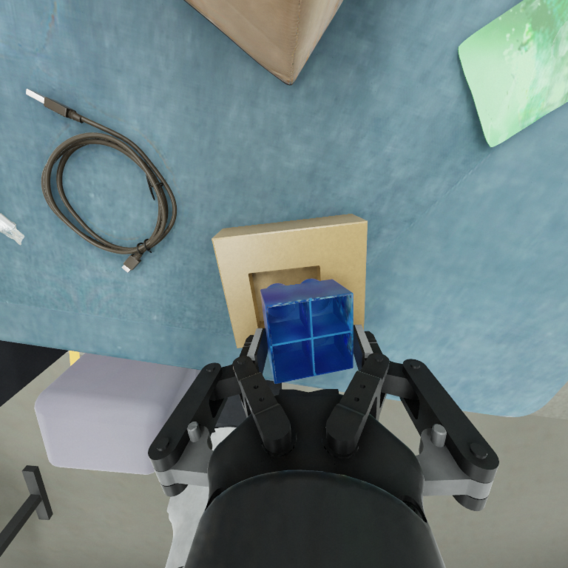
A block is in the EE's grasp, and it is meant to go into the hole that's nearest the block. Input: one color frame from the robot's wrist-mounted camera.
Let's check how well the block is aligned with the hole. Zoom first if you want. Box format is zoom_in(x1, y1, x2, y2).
zoom_in(220, 230, 390, 400)
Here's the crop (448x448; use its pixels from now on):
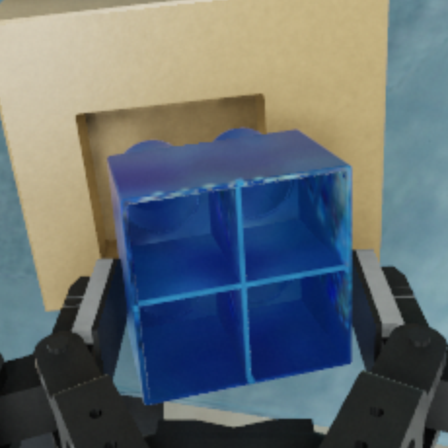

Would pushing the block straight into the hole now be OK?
Not yet. Swing the block's back end 10° to the left and 6° further from the camera, pivoting on its leading end. Shift the block 6 mm to the left and 6 mm nearer to the camera. Then slide it straight in.

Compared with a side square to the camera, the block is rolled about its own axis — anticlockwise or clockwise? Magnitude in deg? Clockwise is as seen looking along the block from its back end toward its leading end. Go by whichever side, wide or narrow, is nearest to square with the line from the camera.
clockwise, 24°

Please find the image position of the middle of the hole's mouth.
(178, 188)

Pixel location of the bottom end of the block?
(197, 208)

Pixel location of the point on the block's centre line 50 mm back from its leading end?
(236, 273)

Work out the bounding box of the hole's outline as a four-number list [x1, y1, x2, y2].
[74, 93, 272, 272]

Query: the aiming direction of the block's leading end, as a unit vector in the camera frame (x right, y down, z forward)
[-0.18, -0.28, 0.94]

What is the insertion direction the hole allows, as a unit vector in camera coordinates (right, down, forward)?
[-0.03, -0.40, 0.92]

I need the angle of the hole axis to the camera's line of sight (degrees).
28°

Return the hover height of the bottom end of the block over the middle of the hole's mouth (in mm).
7 mm

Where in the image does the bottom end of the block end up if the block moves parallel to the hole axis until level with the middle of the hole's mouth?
(196, 199)
